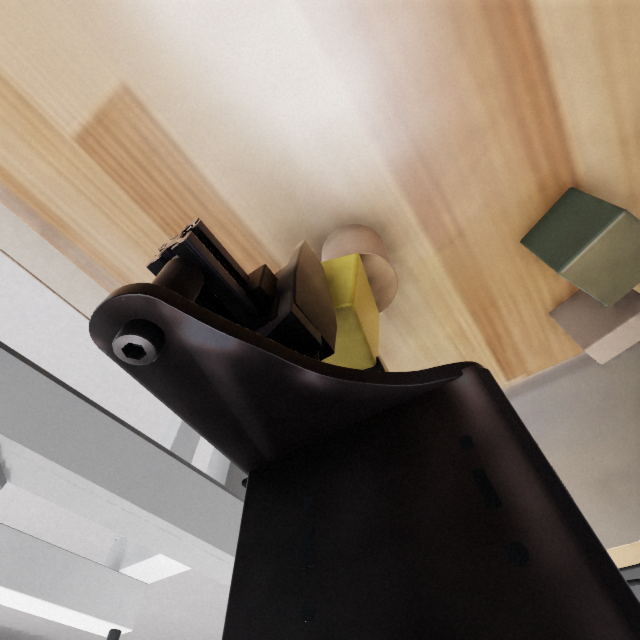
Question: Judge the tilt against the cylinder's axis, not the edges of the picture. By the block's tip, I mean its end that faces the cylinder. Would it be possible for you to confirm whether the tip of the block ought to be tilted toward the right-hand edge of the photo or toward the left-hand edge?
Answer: It ought to be tilted toward the left-hand edge.
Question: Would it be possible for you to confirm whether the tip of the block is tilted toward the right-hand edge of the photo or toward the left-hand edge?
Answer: It is tilted toward the right-hand edge.
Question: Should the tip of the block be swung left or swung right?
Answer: It should be swung left.
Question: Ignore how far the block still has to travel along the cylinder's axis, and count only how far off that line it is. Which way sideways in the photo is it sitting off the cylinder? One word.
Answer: left
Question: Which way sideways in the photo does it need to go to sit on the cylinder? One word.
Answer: right
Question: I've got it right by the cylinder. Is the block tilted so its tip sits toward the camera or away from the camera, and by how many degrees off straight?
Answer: Tip toward the camera, 4°
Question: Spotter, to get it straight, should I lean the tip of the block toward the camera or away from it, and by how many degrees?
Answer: Away from the camera, 4°
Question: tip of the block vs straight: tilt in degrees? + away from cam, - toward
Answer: -4°
